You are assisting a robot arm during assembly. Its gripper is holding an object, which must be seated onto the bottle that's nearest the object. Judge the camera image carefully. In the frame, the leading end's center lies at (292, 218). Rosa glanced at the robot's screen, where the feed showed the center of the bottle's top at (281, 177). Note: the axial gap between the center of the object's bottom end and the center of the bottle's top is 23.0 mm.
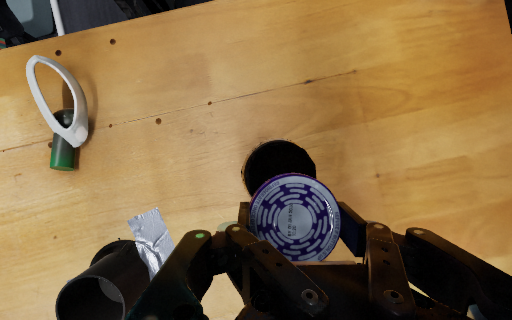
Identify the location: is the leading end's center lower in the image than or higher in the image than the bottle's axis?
lower

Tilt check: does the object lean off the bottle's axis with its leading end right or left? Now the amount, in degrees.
left, 1.8°

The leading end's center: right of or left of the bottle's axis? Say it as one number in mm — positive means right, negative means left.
5.6

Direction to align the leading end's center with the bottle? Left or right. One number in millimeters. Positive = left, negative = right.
5.6
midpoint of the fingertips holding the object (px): (289, 209)
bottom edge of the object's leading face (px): (293, 265)
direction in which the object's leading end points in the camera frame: [-0.03, 0.05, 1.00]
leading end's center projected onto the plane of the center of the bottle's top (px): (288, 211)
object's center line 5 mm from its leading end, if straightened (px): (293, 220)
